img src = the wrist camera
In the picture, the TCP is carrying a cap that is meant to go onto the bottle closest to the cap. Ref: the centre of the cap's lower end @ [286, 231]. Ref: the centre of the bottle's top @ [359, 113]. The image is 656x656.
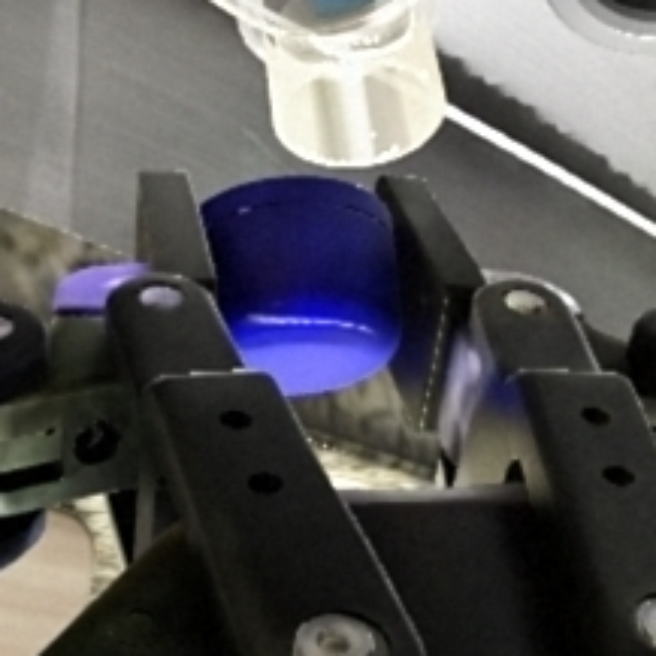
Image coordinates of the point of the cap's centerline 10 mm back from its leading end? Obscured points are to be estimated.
[291, 295]
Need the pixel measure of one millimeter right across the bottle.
6.9
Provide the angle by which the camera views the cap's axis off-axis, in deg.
61
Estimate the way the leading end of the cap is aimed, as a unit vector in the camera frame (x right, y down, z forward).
[0.02, -0.89, 0.45]
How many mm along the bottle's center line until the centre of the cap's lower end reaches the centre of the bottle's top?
15 mm
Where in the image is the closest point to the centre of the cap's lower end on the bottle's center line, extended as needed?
[373, 200]
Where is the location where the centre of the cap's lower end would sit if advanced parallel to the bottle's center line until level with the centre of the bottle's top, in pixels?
[277, 146]
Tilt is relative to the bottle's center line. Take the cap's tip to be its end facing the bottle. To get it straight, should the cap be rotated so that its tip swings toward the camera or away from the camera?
Away from the camera
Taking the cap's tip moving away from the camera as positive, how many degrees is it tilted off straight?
-4°
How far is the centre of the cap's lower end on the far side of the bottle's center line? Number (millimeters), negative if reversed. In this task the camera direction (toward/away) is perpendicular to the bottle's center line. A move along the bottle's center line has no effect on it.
+5
